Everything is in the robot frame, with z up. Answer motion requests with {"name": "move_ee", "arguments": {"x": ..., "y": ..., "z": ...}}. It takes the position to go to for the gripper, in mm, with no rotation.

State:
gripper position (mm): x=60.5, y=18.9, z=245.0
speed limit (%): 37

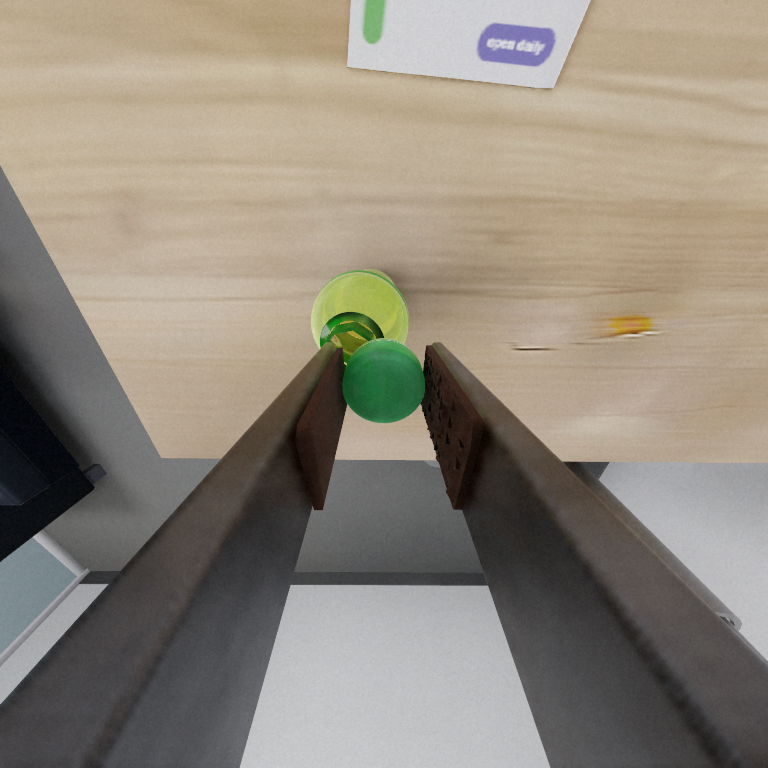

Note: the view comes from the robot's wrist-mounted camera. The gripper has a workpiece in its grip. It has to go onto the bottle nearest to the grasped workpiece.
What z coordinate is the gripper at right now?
245.0 mm
